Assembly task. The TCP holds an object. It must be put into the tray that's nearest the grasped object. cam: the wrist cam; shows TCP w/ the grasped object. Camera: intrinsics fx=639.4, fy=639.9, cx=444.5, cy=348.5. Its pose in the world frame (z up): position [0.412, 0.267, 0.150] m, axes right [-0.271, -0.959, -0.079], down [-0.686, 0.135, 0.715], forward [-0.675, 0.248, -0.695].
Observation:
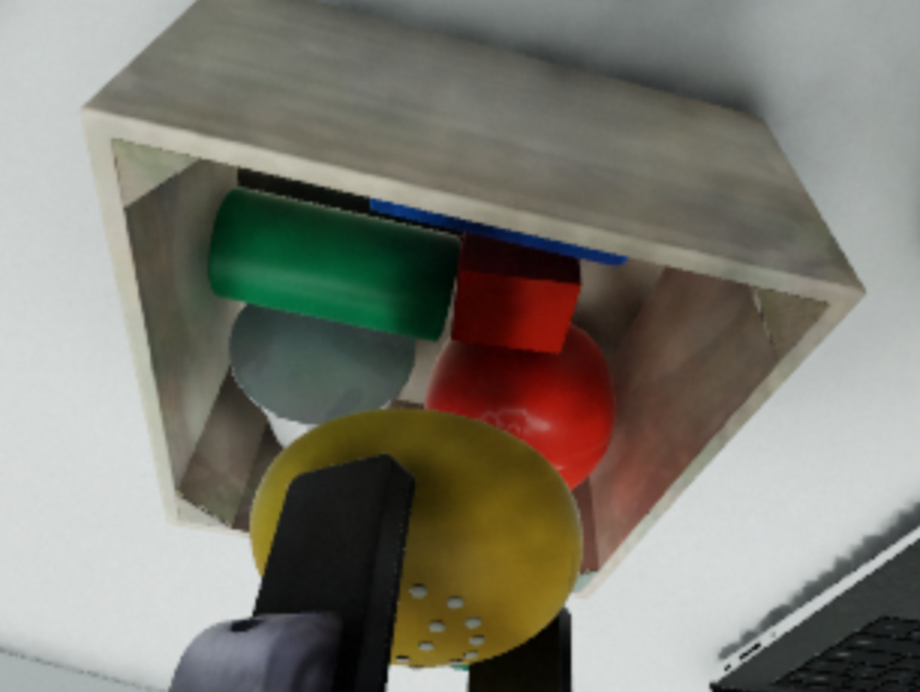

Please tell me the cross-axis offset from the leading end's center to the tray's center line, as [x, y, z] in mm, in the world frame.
[0.6, 0.6, 0.0]

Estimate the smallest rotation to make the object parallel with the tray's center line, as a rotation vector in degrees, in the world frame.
[-3, -8, 0]

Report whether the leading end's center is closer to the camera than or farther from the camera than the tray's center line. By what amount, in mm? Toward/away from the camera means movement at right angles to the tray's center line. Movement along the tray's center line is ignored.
0 mm

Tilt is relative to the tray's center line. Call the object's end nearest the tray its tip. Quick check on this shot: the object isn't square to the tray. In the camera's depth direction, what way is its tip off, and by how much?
Away from the camera, 8°

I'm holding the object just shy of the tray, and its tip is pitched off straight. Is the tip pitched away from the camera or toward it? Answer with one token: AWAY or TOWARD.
AWAY
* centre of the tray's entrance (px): [424, 440]
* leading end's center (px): [418, 519]
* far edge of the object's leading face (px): [408, 604]
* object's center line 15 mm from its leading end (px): [410, 584]
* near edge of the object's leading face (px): [433, 405]
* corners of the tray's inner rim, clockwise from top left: [110, 135], [840, 303], [580, 591], [178, 521]
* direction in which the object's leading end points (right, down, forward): [0.07, -0.61, 0.79]
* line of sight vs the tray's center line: 54°
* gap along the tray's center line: 20 mm
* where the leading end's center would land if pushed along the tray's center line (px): [428, 441]
